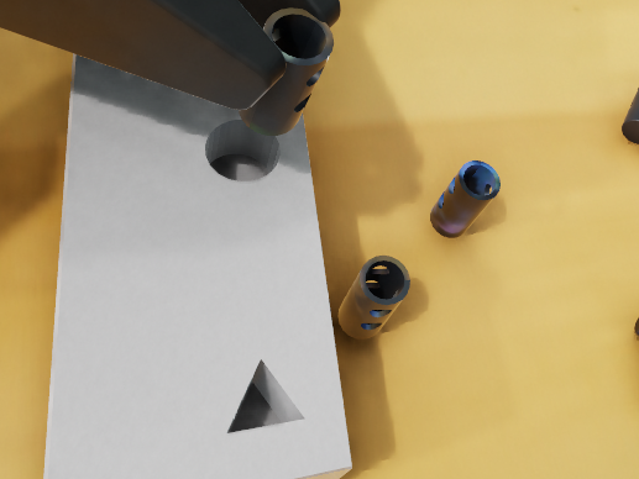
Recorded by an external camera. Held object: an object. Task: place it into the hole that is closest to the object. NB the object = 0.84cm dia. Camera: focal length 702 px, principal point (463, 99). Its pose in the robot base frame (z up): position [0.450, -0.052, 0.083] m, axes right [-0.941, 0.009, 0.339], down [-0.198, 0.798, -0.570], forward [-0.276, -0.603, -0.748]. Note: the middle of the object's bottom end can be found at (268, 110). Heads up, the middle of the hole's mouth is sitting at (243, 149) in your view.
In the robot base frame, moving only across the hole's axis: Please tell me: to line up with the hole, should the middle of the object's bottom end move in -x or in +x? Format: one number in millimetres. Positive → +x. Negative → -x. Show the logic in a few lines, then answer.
Move right ≈ -2.3 mm, along [-1.00, 0.01, 0.00]
Move away from the camera ≈ 2.2 mm, along [-0.01, -1.00, 0.00]
x: -2.3 × -1.0 + 2.2 × -0.01 = 2.3 mm
So: +2.3

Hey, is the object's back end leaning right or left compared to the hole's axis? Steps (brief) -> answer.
Lower end at (268, 110)
10 mm back along its center line: (284, 72)
If it were straight, that would be at (279, 67)
The difference has a component of 6.5 px right
At about 8.01 px/mm, that's 6.5 / 8.01 = 0.8 mm
Its back end leans asin(0.8 / 10) = 5° that way, so its lower end points left
So: Right

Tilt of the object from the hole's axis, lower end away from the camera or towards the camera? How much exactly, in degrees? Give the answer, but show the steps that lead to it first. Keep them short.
If it were straight, the object would be seen about 35° from end-on
It's seen about 32° from end-on
Its back end leans 35 - 32 = 3° towards the camera, so its lower end points away from the camera
So: 3° away

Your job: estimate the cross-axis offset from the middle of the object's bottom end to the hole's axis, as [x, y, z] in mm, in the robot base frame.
[2.3, -2.2, 0.0]

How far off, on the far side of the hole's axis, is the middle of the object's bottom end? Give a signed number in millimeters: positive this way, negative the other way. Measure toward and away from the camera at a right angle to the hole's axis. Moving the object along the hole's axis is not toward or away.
-2.2

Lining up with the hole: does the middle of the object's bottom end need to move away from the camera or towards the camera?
Away

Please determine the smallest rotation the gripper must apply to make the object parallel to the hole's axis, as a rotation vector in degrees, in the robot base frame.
[3, 5, 0]

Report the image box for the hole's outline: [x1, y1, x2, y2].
[205, 119, 280, 181]

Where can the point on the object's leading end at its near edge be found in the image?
(263, 136)

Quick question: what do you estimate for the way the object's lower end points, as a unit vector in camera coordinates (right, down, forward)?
[-0.41, 0.51, 0.75]

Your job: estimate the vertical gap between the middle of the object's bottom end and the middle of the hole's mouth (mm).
15.0

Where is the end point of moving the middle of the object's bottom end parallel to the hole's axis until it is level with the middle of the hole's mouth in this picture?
(256, 164)
